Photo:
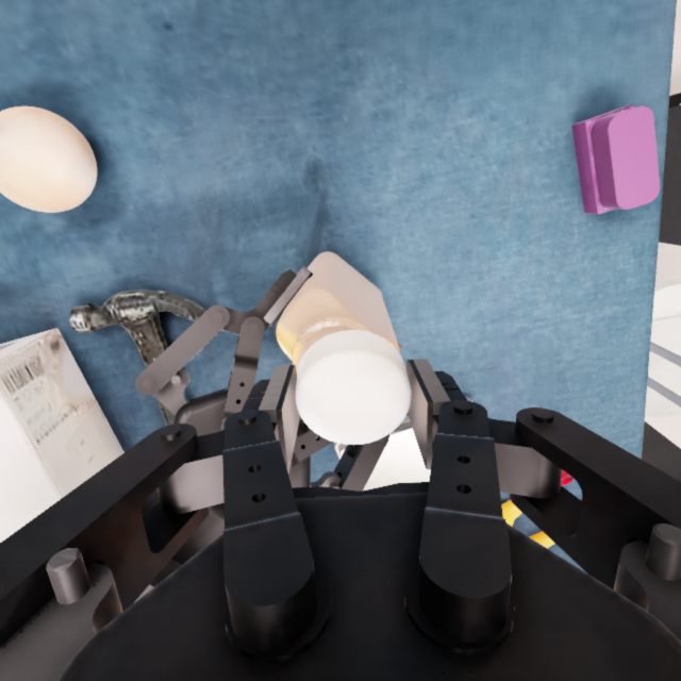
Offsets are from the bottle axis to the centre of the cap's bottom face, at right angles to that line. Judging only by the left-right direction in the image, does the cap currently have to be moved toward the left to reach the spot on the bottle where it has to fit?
Yes
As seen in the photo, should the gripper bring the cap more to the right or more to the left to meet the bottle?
It should bring it more to the left.
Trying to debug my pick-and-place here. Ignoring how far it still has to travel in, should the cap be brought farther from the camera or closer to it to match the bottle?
Farther
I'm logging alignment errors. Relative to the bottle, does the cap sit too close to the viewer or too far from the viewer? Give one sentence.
It sits too close to the viewer.
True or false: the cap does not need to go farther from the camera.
False
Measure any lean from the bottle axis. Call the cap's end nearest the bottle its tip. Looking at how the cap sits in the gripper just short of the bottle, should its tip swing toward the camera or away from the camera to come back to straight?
Its tip should swing 10° away from the camera.
